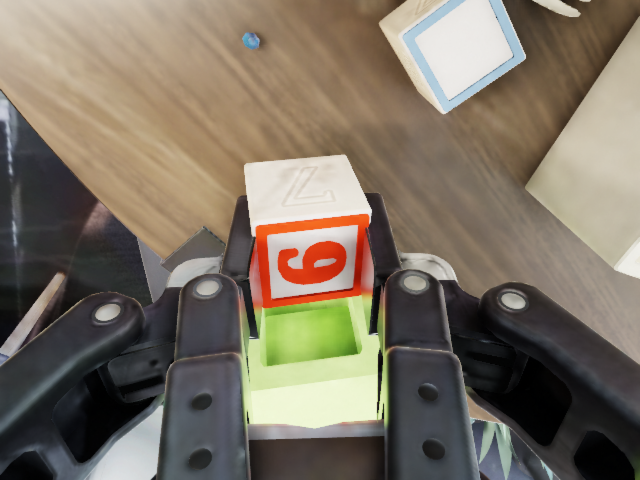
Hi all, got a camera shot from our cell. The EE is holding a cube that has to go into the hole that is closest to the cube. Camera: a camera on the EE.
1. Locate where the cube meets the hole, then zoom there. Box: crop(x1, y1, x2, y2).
crop(140, 120, 470, 450)
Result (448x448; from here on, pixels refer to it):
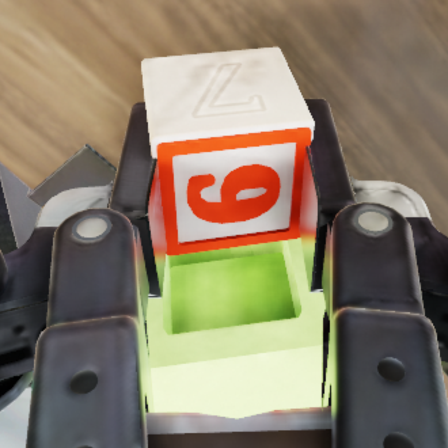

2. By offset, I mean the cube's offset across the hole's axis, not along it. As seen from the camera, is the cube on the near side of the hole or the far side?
far

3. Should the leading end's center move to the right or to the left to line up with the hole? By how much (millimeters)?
Left, 1 mm

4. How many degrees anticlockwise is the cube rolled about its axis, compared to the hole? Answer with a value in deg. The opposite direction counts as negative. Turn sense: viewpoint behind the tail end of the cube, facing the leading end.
+4

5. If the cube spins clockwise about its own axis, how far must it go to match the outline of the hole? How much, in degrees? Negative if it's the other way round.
+4

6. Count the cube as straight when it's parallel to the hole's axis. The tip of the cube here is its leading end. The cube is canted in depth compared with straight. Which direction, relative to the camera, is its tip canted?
Toward the camera

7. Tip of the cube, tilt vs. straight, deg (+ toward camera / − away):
4°

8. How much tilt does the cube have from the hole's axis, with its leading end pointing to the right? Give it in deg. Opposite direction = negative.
-4

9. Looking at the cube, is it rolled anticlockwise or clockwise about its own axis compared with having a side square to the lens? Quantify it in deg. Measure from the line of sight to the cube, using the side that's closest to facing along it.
Anticlockwise, 8°
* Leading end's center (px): [223, 202]
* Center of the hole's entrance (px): [227, 270]
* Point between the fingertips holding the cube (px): [230, 133]
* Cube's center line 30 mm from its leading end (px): [221, 89]
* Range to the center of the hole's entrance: 15.4 cm
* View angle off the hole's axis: 37°
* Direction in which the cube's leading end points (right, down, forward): [0.00, 0.78, 0.63]
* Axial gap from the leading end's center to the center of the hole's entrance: 19 mm
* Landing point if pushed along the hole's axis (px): [229, 254]
